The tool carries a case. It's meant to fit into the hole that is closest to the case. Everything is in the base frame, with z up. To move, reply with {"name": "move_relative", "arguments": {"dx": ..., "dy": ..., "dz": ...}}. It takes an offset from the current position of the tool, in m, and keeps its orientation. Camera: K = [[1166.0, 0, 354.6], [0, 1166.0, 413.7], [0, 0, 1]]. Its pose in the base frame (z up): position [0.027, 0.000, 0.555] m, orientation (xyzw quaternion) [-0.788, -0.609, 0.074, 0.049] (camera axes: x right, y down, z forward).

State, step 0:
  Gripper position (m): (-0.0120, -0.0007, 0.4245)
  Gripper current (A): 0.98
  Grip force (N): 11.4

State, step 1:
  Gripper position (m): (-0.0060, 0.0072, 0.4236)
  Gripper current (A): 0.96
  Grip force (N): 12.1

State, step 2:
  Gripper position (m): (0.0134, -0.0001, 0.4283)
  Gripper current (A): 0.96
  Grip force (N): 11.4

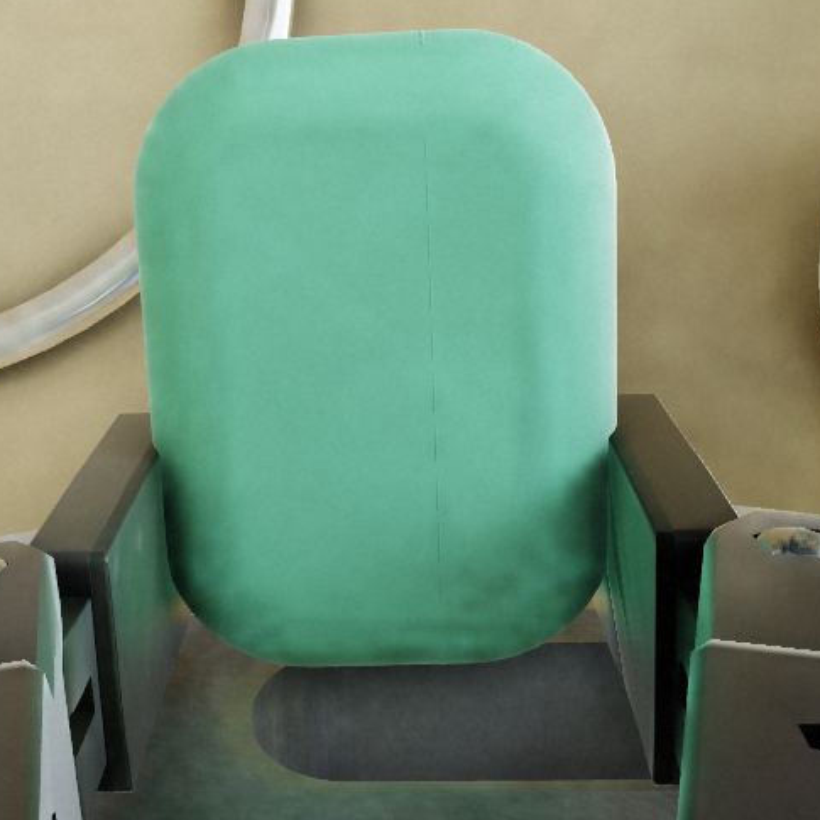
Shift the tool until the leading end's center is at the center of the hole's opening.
{"name": "move_relative", "arguments": {"dx": 0.0071, "dy": 0.0087, "dz": 0.0017}}
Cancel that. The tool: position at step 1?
(-0.0060, 0.0072, 0.4236)
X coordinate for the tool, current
0.0134 m
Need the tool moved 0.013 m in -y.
{"name": "move_relative", "arguments": {"dx": 0.0000, "dy": -0.0130, "dz": 0.0000}}
